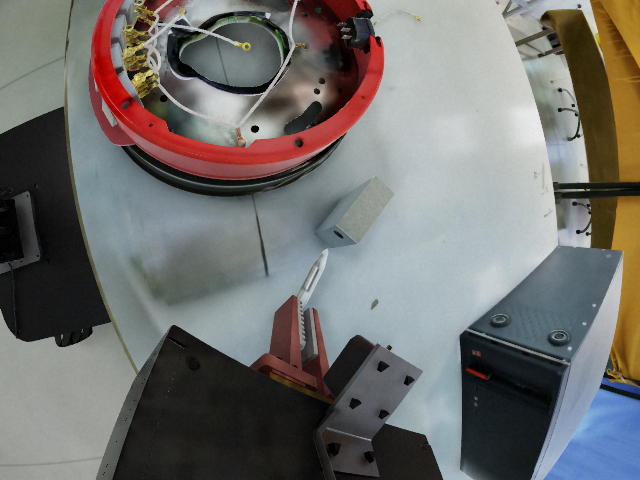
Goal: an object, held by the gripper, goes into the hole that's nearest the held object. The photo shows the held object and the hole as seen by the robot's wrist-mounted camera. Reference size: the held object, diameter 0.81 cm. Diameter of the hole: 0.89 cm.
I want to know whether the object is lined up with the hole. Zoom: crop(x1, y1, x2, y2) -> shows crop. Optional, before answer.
crop(270, 200, 370, 300)
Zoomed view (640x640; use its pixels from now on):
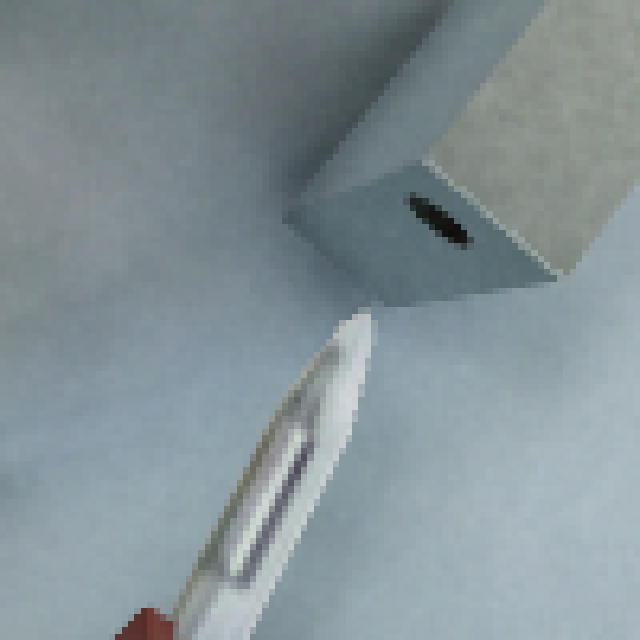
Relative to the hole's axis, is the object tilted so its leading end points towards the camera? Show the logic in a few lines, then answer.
If it were straight, the object would be seen about 78° from end-on
It's seen about 67° from end-on
Its back end leans 78 - 67 = 11° towards the camera, so its leading end points away from the camera
Final answer: no
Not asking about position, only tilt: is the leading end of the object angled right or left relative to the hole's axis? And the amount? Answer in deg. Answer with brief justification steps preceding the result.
Leading end at x=367, y=313
30 mm back along its center line: x=247, y=548
If it were straight, that would be at x=199, y=528
The difference has a component of 49.0 px right
At about 9.43 px/mm, that's 49.0 / 9.43 = 5.2 mm
Its back end leans asin(5.2 / 30) = 10° that way, so its leading end points left
Final answer: left, 10°
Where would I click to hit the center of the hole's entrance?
x=438, y=220
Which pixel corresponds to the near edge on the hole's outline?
x=445, y=212
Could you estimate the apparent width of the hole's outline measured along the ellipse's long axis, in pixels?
81 px
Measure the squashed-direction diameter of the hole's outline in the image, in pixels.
22 px
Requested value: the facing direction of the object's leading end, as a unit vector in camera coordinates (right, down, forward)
[0.43, -0.81, 0.41]
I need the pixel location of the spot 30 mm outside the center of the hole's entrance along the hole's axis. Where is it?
x=274, y=432
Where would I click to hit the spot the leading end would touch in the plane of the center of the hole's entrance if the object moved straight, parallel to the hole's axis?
x=438, y=221
